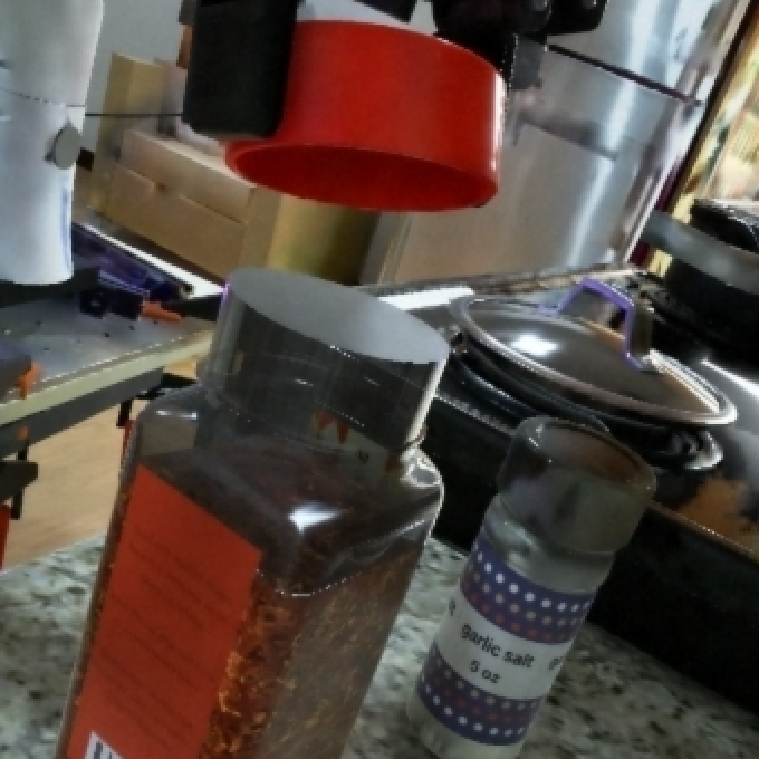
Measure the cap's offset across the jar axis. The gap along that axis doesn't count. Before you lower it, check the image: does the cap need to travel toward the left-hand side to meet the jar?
No
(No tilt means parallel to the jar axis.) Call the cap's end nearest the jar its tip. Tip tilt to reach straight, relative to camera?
19° away from the camera.
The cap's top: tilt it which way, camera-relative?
Toward the camera.
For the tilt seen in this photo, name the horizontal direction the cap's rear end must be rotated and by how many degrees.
Right, 12°
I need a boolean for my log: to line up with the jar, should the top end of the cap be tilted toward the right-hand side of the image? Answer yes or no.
yes
